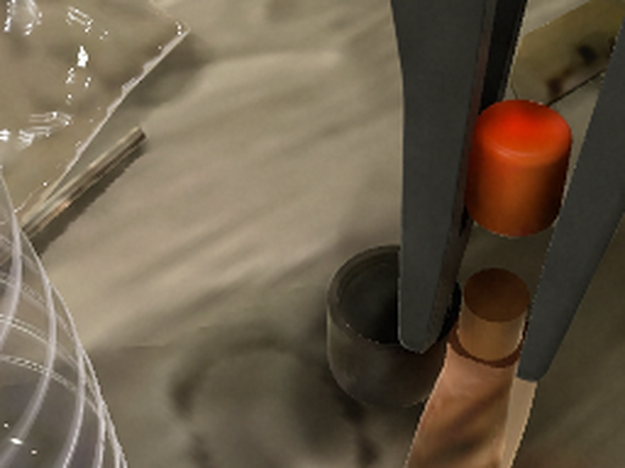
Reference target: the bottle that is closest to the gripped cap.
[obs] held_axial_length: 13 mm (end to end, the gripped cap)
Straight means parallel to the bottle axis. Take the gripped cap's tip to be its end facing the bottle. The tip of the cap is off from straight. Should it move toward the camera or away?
away
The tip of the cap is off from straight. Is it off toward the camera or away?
toward
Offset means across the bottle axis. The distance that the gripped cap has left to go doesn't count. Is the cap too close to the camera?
No.
